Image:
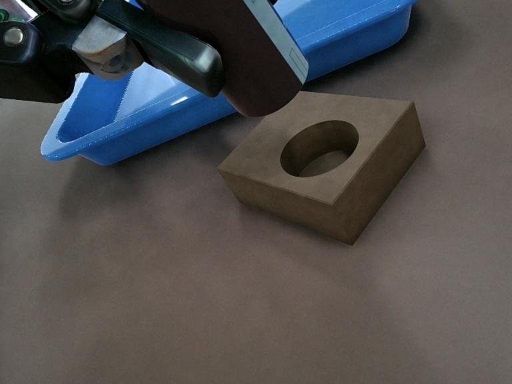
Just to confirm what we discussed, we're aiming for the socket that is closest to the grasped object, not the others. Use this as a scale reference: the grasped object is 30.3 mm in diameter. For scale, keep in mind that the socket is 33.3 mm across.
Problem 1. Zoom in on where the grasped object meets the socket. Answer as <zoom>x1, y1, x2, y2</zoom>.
<zoom>140, 0, 440, 300</zoom>
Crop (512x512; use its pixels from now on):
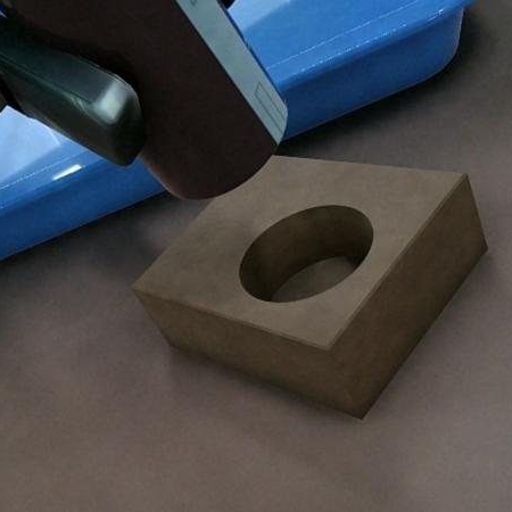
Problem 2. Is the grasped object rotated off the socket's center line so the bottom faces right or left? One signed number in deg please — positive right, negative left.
9.2
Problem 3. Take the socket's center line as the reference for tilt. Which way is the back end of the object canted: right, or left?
It's canted left.
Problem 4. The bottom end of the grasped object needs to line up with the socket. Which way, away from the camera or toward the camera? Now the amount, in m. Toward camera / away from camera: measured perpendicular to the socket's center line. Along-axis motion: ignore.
Away, 0.002 m
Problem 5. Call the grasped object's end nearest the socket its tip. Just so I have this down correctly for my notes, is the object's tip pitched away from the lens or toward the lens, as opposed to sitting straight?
Away
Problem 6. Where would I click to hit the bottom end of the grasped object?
[223, 142]
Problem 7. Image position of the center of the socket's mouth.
[304, 251]
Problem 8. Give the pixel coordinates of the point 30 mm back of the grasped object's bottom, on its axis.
[139, 35]
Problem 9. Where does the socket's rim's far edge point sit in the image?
[286, 216]
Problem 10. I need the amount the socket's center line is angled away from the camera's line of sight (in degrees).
53.9°
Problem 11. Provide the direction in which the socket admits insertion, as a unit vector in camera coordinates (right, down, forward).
[0.43, 0.67, 0.61]
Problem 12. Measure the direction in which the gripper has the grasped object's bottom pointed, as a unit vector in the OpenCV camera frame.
[0.52, 0.46, 0.72]
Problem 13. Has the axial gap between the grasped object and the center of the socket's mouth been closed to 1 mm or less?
No
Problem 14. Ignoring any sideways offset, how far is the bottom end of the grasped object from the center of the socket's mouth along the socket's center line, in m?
0.036 m
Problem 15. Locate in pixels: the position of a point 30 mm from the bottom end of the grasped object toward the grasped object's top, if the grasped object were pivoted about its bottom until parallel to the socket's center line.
[157, 8]
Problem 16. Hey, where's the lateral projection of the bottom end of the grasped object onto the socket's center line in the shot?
[245, 125]
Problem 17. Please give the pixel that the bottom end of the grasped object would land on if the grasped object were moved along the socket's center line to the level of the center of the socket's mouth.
[285, 267]
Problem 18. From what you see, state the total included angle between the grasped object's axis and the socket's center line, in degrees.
14.6°
